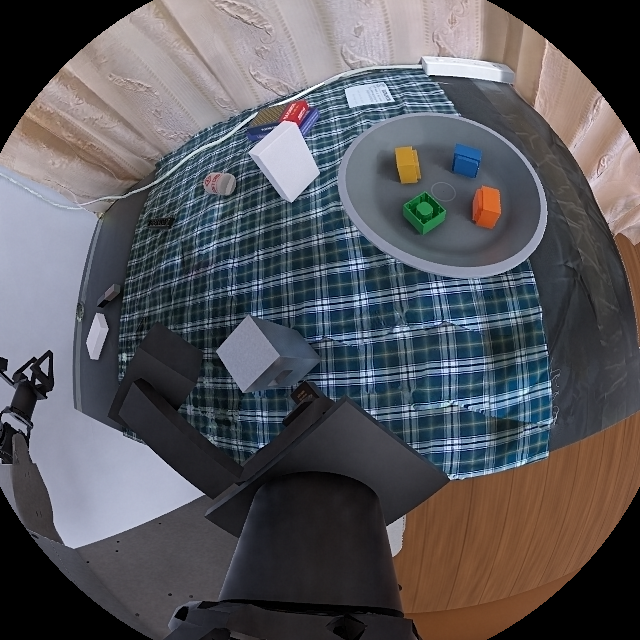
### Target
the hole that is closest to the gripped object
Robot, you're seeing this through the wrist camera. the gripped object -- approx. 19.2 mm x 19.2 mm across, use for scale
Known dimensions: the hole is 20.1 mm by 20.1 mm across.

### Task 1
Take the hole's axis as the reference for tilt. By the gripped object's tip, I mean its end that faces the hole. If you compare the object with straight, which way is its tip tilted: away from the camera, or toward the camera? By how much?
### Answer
Away from the camera, 9 degrees
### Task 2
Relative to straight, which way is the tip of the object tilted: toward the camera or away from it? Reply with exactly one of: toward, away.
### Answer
away
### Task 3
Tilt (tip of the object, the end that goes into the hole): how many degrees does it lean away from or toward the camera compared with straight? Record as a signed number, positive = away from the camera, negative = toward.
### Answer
9°
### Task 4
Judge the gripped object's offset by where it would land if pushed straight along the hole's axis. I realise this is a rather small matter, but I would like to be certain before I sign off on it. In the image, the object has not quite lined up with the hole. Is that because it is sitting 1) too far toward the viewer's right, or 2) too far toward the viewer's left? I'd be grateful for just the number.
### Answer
1
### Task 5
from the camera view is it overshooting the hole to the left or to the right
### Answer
to the right
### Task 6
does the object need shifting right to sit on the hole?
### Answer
no
